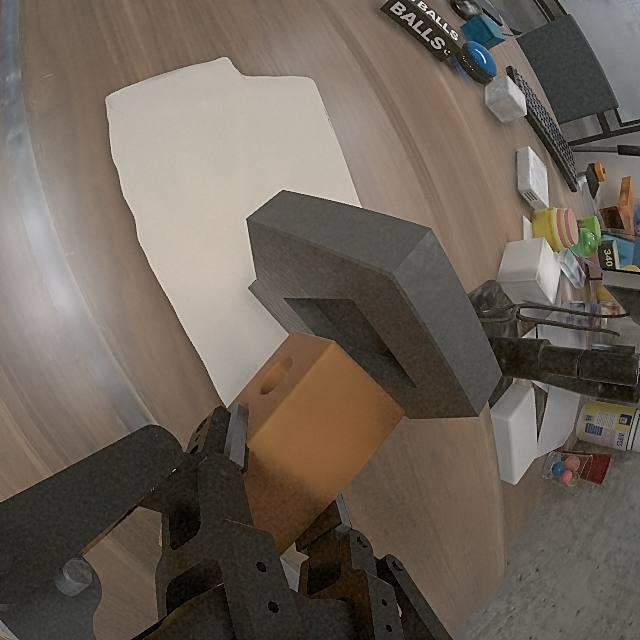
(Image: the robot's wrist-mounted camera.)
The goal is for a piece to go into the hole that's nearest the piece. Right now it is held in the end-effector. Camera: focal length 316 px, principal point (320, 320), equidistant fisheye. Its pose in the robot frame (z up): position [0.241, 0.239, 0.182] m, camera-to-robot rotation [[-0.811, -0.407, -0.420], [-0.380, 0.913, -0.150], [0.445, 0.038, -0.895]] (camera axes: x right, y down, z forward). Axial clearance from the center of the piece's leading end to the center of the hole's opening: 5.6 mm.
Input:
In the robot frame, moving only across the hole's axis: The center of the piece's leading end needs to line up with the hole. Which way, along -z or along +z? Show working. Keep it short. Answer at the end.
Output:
Move right ≈ -7.4 mm, along [-0.82, 0.32, 0.47]
Move to the far side ≈ -10.9 mm, along [-0.44, 0.17, -0.88]
z: -7.4 × 0.47 + -10.9 × -0.88 = 6.1 mm
Answer: +z

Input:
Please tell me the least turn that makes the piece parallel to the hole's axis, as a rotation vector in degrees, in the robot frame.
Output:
[4, -2, -3]

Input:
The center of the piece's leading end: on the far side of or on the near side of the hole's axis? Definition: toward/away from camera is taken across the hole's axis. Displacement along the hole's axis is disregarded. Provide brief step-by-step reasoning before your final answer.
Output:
Leading end at (344, 366), hole at (343, 339)
Gap along the axis ≈ 5.6 mm
Pushed straight in, it lands at (352, 356)
Its miss has a component of 7.6 px to the far side
Scale that way ≈ 0.7 px/mm
Offset = 7.6 / 0.7 = 10.9 mm
Answer: Far side

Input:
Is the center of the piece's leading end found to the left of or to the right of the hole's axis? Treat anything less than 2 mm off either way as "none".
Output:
Right

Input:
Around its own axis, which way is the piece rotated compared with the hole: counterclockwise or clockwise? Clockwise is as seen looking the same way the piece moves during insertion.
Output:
Counterclockwise

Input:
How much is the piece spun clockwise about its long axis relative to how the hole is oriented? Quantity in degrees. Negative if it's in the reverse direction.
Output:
-7

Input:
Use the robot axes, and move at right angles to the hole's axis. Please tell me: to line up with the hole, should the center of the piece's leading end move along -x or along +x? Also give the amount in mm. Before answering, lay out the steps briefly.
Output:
Move right ≈ -7.4 mm, along [-0.82, 0.32, 0.47]
Move to the far side ≈ -10.9 mm, along [-0.44, 0.17, -0.88]
x: -7.4 × -0.82 + -10.9 × -0.44 = 10.9 mm
Answer: +x, 10.9 mm

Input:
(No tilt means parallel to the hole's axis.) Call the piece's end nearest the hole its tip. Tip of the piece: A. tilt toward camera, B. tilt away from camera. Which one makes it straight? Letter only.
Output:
B

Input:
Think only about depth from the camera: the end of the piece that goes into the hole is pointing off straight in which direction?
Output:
Toward the camera

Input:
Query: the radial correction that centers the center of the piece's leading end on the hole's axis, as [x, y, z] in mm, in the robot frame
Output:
[10.8, -4.3, 6.1]

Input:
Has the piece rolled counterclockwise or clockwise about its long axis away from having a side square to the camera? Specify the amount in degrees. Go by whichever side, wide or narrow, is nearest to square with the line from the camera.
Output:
Clockwise, 25°
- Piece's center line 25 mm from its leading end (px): (305, 411)
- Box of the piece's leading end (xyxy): [293, 329, 408, 412]
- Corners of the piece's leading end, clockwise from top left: (293, 329), (335, 339), (408, 412), (349, 382)
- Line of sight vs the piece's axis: 82°
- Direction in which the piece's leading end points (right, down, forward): [0.65, -0.73, 0.20]
